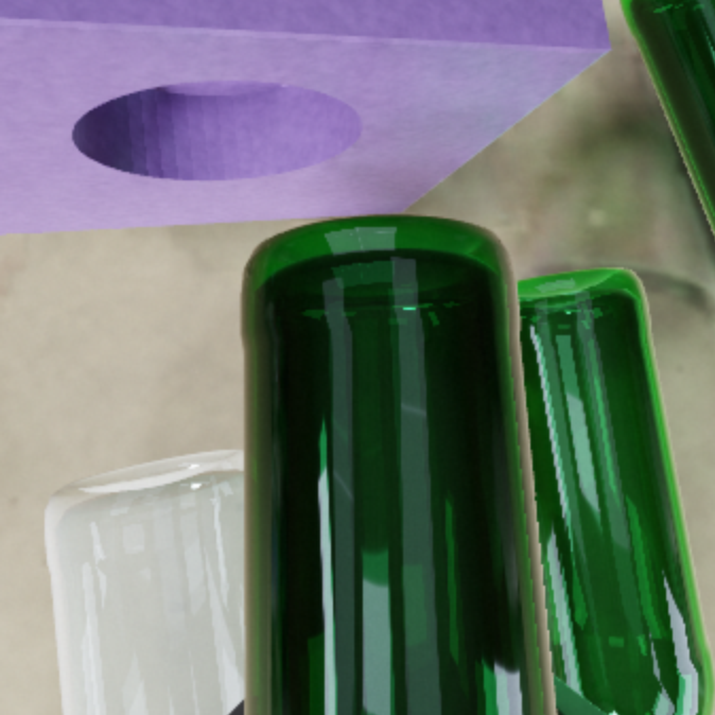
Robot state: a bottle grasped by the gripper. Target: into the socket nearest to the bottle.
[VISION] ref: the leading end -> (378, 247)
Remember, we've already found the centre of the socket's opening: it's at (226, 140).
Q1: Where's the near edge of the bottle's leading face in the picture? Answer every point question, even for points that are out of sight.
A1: (389, 208)
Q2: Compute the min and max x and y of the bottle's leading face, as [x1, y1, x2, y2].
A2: [255, 208, 496, 275]
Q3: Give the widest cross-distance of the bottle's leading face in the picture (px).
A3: 242 px
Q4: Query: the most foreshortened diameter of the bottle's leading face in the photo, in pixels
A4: 65 px
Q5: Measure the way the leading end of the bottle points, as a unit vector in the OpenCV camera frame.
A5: [-0.07, -0.97, 0.23]
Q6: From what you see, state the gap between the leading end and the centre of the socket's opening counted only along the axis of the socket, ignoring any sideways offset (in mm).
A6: 32 mm
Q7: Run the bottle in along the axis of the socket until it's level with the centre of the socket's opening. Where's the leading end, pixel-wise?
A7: (361, 124)
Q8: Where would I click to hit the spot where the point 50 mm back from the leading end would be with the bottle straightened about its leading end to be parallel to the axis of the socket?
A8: (406, 452)
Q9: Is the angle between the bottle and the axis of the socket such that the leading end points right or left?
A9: right
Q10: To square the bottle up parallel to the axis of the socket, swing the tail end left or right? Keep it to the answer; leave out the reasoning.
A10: right
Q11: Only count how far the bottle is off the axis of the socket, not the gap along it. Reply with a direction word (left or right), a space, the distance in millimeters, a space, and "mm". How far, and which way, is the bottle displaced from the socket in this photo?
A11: right 34 mm
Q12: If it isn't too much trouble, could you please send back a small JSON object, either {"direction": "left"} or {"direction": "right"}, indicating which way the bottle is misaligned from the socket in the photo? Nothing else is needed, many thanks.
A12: {"direction": "right"}
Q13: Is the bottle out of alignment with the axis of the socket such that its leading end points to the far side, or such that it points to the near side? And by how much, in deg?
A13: far side, 5°
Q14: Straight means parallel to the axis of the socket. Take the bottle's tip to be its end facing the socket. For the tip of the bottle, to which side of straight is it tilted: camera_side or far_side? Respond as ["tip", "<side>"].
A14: ["tip", "far_side"]
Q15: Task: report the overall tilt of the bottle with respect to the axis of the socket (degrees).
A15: 7°
